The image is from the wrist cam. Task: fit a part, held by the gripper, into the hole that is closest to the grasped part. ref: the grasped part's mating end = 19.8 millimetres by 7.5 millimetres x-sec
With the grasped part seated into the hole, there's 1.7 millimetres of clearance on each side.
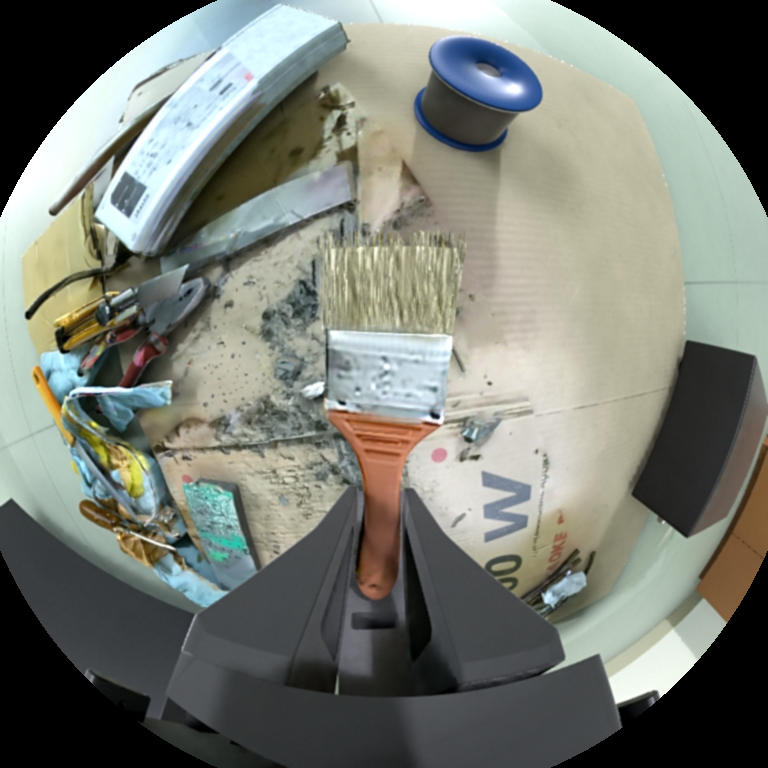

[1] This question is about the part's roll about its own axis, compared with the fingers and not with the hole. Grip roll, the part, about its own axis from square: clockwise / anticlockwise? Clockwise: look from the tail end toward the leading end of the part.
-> clockwise
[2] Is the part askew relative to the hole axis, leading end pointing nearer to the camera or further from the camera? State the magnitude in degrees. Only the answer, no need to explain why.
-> 1° nearer
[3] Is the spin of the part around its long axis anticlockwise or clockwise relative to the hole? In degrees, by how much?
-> 11° clockwise
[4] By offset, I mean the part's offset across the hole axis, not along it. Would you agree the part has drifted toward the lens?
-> No
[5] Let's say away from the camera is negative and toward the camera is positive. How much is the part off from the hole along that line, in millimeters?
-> -12 mm
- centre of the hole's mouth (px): [374, 620]
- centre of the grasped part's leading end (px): [375, 595]
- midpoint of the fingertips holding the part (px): [380, 497]
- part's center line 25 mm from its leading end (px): [376, 565]
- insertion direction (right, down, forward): [-0.04, 0.97, 0.25]
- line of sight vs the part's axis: 34°
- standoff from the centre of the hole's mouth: 6 mm
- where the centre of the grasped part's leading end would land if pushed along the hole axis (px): [375, 600]
